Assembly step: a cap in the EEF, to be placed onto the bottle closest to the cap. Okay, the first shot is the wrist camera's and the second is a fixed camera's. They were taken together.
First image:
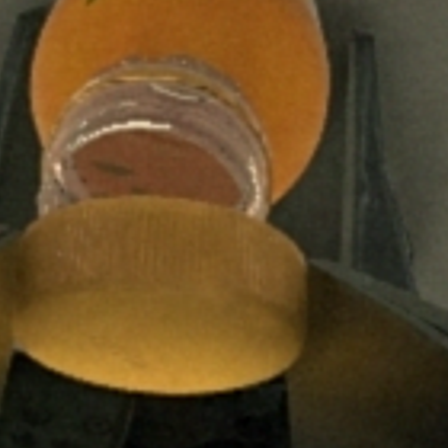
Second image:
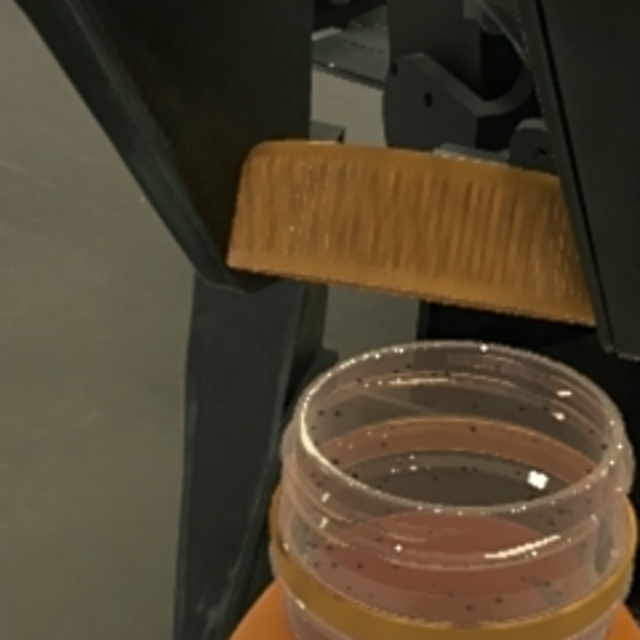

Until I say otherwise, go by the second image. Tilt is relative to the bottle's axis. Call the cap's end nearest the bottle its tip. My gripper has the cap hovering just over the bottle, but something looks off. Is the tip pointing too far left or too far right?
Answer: Too far left.

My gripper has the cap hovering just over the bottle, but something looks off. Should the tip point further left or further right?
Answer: Further right.

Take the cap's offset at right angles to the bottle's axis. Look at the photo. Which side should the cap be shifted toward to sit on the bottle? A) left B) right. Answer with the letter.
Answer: B

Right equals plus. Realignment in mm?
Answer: 3.7 mm

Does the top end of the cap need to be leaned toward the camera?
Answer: Yes

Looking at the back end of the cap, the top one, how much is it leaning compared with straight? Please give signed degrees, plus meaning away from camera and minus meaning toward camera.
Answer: +28°

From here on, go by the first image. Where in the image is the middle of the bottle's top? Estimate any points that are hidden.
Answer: (146, 221)

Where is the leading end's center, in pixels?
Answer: (160, 271)

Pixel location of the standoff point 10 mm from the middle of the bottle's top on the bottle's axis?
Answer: (137, 256)

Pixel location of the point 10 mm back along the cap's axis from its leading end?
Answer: (155, 336)

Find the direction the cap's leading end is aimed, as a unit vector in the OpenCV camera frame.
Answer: [0.05, -0.75, 0.66]

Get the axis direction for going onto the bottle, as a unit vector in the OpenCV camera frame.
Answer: [0.08, -0.35, 0.93]

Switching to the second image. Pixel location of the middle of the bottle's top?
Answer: (459, 419)

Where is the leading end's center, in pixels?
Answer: (429, 297)

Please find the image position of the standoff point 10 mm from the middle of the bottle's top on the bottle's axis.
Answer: (464, 334)

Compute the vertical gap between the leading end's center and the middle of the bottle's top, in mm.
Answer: 13.5 mm

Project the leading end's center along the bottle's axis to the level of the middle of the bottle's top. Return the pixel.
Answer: (423, 412)

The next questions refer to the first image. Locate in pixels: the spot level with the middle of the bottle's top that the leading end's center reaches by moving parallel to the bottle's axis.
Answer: (170, 221)

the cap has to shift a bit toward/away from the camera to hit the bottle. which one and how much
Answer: away, 1.0 mm

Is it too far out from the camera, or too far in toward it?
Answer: Too far in toward the camera, 1.0 mm.
